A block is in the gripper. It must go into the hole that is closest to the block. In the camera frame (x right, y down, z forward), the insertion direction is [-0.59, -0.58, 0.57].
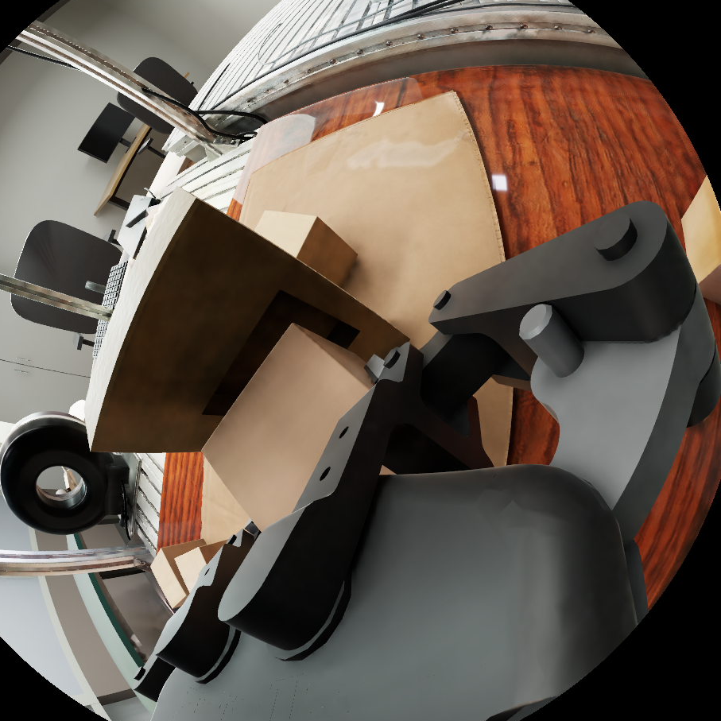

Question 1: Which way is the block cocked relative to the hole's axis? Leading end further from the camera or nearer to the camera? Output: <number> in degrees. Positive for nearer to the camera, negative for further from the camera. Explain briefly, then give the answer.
If it were straight, the block would be seen about 60° from end-on
It's seen about 66° from end-on
Its tail end leans 66 - 60 = 6° further from the camera, so its leading end points nearer to the camera
Answer: +6

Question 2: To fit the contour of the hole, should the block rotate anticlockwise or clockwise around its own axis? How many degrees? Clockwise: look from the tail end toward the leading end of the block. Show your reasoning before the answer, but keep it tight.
Across its leading end, its midline runs from (250, 444) to (330, 340)
Matched to the hole, that would run from (253, 444) to (327, 339)
So it's rolled about 5° clockwise
Answer: anticlockwise, 5 deg

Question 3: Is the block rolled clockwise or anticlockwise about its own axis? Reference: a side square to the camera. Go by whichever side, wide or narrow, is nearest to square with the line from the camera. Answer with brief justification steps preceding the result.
Across its leading end, its midline runs from (250, 444) to (330, 340)
Square to the camera, that would run from (237, 443) to (337, 349)
So it's rolled about 21° anticlockwise
Answer: anticlockwise
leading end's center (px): (287, 396)
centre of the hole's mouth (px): (288, 369)
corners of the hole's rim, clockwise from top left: (279, 289), (360, 330), (295, 417), (201, 414)
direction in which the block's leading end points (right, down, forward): [-0.67, -0.58, 0.46]
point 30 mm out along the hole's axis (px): (330, 416)
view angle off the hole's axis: 56 deg
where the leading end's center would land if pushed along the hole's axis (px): (274, 380)
